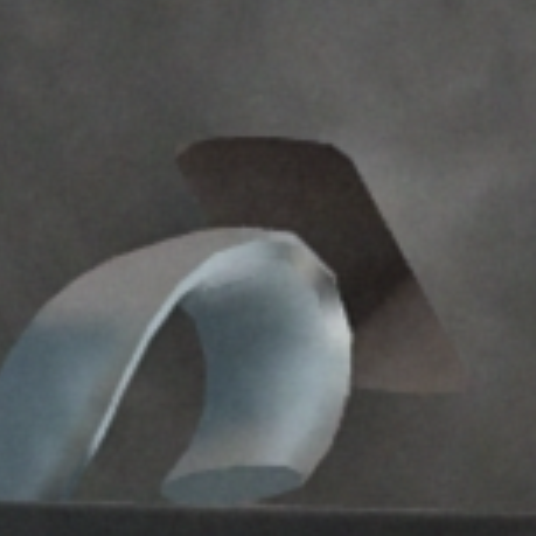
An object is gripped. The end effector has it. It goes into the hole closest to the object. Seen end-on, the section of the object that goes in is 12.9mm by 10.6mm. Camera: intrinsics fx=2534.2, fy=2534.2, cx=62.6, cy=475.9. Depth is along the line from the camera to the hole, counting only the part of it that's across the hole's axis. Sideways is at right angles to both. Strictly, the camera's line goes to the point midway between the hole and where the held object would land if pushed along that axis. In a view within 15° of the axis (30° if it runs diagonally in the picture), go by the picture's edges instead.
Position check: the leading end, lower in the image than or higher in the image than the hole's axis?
Higher
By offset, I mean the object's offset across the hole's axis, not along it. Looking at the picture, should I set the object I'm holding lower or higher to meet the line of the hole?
lower
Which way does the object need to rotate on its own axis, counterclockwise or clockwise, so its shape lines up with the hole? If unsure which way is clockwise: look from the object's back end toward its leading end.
Clockwise
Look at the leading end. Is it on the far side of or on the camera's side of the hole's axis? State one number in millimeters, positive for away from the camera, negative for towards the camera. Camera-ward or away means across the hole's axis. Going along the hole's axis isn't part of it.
3.1
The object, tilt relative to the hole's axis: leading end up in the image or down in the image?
Up
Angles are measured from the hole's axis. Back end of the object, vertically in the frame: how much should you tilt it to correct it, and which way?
13°, up
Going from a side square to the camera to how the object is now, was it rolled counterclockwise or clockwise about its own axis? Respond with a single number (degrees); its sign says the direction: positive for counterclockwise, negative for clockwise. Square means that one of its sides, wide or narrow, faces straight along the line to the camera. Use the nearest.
-28
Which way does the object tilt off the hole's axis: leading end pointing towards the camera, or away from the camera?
Away
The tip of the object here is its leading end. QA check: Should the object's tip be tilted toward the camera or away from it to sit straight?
The tip should be tilted 2° toward the camera.
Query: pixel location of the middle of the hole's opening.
(319, 267)
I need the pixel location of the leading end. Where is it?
(254, 264)
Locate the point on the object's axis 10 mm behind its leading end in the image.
(160, 426)
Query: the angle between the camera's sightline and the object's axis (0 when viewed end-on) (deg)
59
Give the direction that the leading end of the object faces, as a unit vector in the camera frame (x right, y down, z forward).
[0.46, -0.78, 0.41]
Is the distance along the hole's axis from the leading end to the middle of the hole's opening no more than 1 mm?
Yes
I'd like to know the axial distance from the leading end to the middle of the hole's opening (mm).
0.6
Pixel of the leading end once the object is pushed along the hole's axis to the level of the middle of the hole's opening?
(262, 256)
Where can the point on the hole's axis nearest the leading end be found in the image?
(311, 276)
